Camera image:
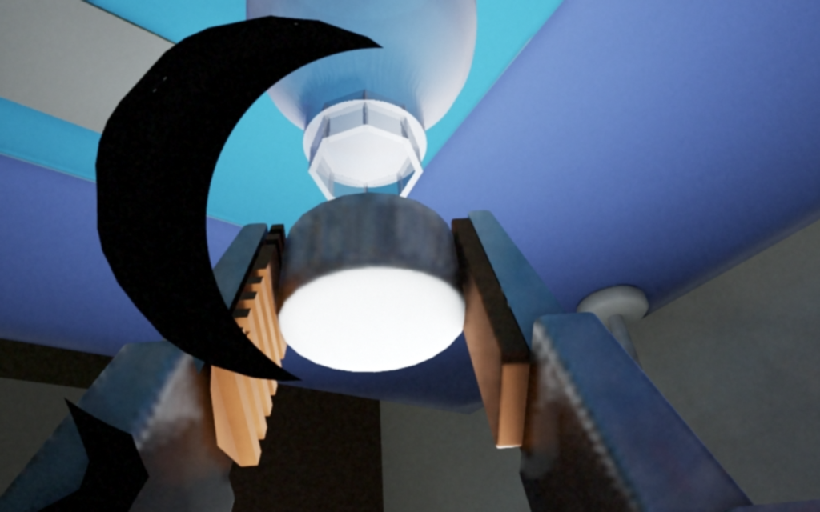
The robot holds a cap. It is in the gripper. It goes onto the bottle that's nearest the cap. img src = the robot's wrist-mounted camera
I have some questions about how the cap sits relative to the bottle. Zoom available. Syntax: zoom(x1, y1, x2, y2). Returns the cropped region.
zoom(230, 0, 660, 430)
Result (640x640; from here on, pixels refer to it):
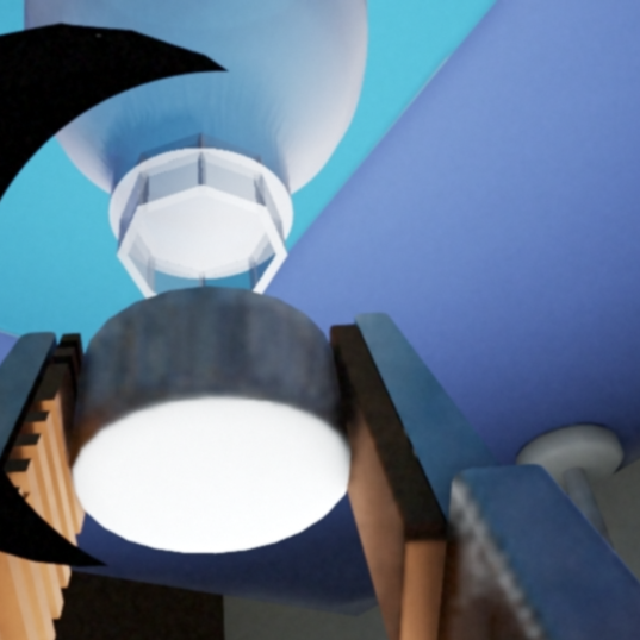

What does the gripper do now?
Swing the cap's tail end 3.5 degrees further from the camera, pivoting on its leading end. Shift the cap 5.2 mm further from the camera. Then push it straight on.

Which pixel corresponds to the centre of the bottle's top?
(203, 255)

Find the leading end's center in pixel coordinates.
(210, 374)

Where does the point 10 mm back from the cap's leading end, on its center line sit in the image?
(212, 442)

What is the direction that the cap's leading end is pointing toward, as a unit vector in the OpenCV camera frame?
[-0.08, -0.75, 0.65]

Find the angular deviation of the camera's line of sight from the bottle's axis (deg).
42.8

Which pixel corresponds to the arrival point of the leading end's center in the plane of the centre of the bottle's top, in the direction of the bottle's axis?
(205, 227)

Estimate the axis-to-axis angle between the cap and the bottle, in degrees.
3.5
